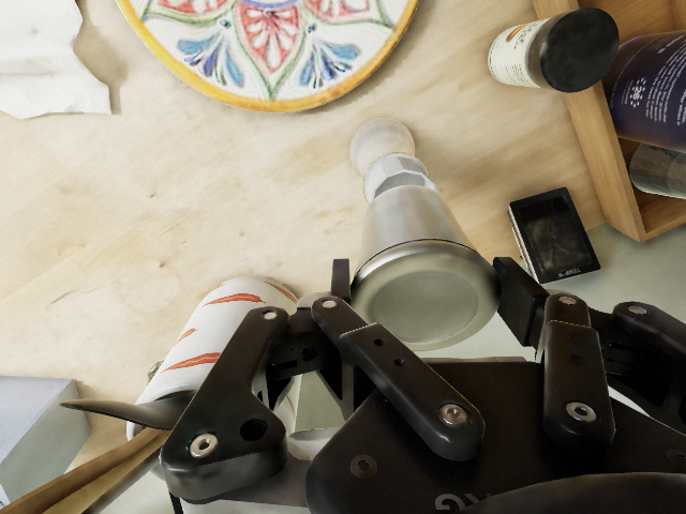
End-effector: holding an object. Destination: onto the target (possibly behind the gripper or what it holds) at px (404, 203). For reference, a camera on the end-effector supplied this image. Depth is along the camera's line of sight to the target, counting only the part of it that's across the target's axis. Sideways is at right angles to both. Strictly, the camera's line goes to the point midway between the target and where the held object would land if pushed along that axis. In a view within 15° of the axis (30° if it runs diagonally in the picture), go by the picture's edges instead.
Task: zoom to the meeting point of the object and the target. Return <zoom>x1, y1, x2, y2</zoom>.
<zoom>270, 130, 490, 350</zoom>
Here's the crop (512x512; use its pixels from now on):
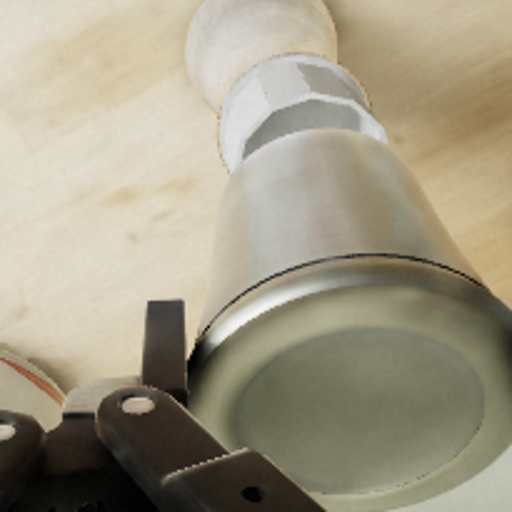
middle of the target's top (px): (312, 172)
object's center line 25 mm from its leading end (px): (330, 284)
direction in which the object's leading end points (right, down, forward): [0.01, -0.65, 0.76]
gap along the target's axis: 29 mm

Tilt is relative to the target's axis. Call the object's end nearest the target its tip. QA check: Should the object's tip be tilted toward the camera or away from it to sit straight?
The tip should be tilted 13° away from the camera.

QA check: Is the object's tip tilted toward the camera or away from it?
The tip is tilted 13° toward the camera.

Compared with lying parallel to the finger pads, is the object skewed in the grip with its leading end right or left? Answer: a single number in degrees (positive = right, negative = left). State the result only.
+1

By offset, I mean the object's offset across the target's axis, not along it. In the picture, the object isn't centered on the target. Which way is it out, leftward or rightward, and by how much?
Leftward, 3 mm

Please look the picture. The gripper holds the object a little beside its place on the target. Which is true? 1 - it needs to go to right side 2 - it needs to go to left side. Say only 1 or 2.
1

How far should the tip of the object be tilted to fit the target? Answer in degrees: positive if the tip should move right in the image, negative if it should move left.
-6°

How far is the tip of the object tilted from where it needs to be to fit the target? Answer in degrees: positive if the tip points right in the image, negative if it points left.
+6°
